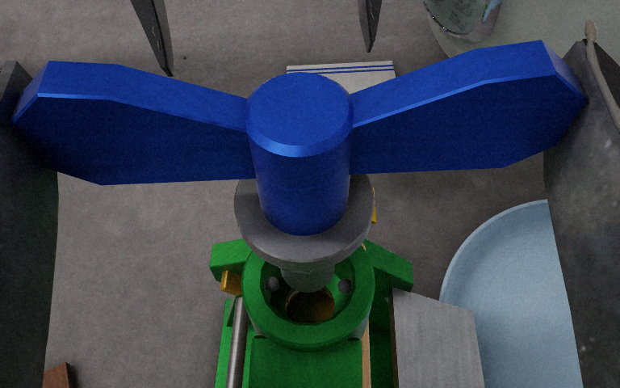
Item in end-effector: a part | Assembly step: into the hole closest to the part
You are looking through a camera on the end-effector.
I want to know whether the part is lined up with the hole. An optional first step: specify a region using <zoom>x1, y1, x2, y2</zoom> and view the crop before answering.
<zoom>170, 140, 380, 350</zoom>
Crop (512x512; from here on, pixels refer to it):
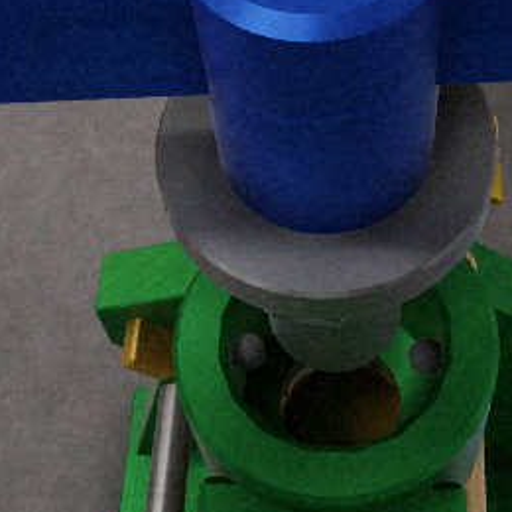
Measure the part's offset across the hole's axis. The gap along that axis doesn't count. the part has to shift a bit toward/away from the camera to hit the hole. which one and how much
toward, 2 mm
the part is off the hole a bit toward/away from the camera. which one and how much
away, 2 mm
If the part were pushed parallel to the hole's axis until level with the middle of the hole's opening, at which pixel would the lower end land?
x=335, y=317
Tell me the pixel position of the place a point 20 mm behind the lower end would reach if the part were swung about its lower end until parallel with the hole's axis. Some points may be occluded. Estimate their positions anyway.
x=329, y=210
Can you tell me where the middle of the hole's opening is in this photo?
x=334, y=337
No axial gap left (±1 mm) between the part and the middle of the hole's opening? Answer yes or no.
yes
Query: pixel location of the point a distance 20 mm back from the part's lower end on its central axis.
x=329, y=210
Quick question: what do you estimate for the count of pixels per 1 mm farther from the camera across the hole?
10.3
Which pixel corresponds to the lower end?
x=335, y=315
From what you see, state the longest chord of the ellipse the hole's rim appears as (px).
221
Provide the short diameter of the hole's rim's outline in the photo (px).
204
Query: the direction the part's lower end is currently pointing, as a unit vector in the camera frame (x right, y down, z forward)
[0.02, 0.54, 0.84]
